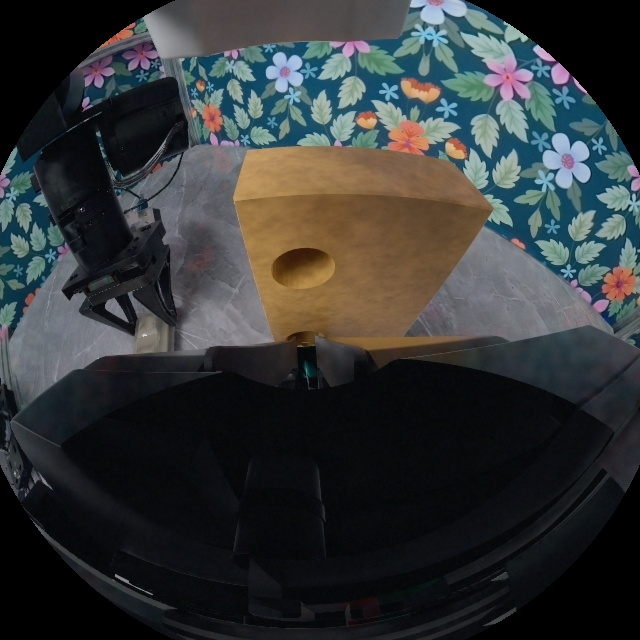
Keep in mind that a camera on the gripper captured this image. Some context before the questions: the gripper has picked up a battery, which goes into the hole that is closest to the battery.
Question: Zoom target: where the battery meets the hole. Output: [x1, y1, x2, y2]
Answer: [270, 300, 380, 410]
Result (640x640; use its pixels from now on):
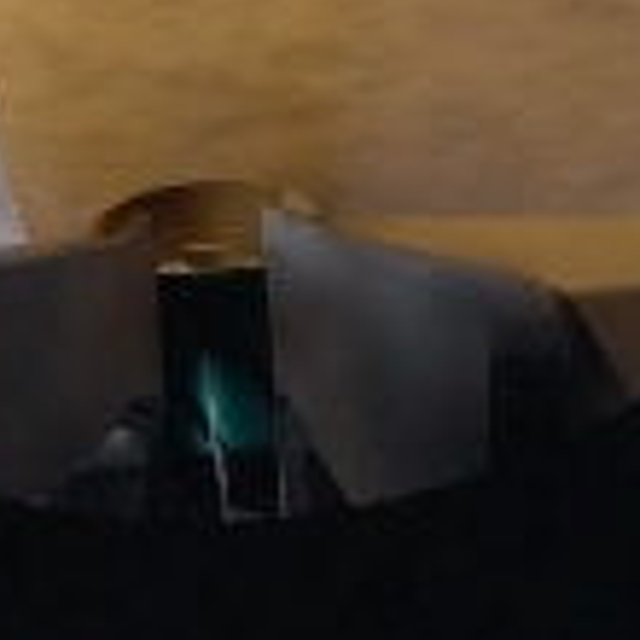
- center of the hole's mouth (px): (204, 230)
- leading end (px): (208, 246)
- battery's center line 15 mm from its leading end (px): (225, 464)
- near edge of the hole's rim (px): (199, 181)
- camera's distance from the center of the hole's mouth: 9.6 cm
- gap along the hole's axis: 1.5 mm
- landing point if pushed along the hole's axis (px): (206, 226)
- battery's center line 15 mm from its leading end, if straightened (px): (230, 463)

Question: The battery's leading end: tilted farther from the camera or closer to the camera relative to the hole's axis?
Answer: closer

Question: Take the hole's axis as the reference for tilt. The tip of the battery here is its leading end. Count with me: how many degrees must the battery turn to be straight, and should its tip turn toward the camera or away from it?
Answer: 27 degrees, away from the camera.

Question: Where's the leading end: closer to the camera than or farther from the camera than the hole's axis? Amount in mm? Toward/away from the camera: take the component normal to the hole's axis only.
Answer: closer, 0.6 mm
